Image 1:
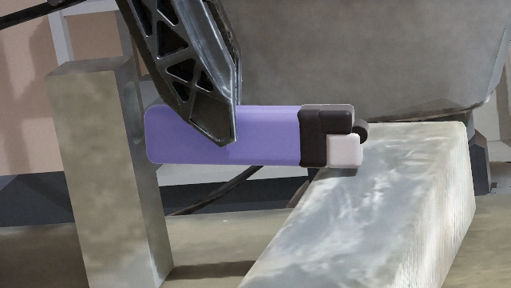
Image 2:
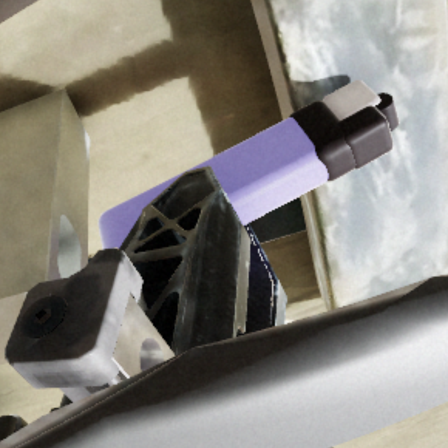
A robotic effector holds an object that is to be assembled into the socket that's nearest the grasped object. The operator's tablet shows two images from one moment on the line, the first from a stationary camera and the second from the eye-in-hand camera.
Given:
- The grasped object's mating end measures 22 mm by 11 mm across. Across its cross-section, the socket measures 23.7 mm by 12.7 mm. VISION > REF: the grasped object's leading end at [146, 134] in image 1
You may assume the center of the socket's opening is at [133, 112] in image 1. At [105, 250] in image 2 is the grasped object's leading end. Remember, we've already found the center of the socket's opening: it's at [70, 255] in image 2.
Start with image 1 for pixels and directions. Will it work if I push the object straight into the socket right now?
No. Swing the object's tail end 5° up in the image and 7° towards the camera, pivoting on its leading end. Move the object 8.5 mm up in the image and 5.2 mm away from the camera. Then slide it straight in.
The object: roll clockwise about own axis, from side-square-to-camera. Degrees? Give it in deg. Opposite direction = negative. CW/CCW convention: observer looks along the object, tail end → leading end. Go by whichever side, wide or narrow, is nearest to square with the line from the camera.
-19
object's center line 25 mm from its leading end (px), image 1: [211, 135]
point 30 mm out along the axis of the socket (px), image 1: [208, 106]
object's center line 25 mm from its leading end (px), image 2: [191, 208]
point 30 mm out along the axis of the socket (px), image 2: [184, 219]
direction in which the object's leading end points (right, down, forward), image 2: [-0.89, 0.46, 0.07]
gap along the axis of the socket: 6.6 mm
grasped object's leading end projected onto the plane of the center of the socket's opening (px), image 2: [82, 257]
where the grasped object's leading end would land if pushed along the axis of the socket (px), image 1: [130, 135]
